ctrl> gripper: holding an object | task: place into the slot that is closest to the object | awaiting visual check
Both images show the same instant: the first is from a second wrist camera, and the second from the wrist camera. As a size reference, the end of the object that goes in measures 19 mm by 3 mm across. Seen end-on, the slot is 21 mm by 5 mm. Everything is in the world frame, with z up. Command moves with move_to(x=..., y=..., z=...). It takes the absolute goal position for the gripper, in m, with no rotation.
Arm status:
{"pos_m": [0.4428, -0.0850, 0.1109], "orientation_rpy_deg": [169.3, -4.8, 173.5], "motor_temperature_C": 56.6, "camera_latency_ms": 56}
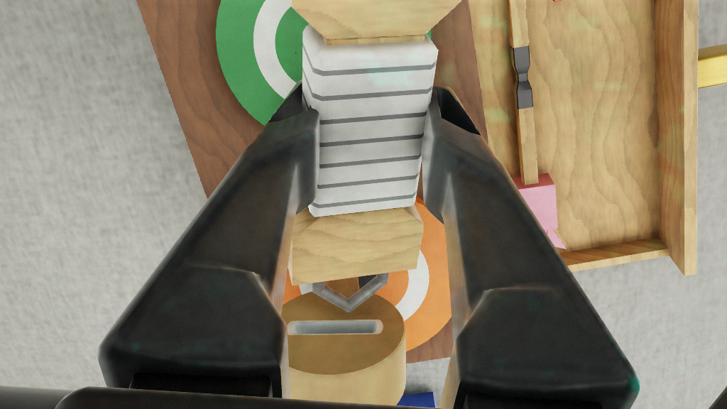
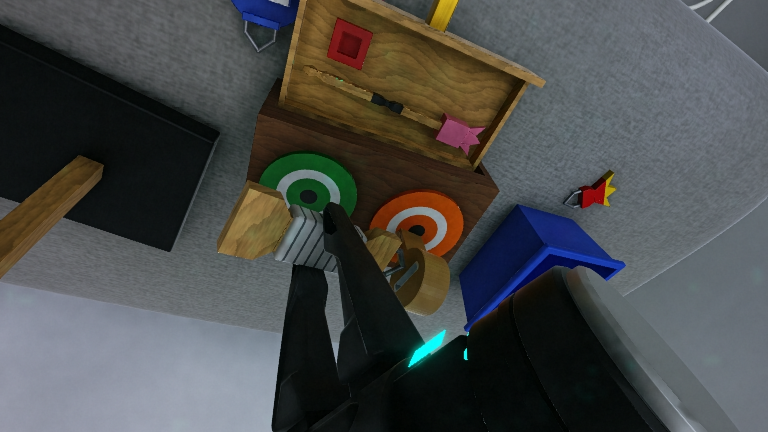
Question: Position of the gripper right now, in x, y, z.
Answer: [0.4428, -0.0850, 0.1109]

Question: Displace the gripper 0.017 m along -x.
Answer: move_to(x=0.4258, y=-0.0850, z=0.1109)
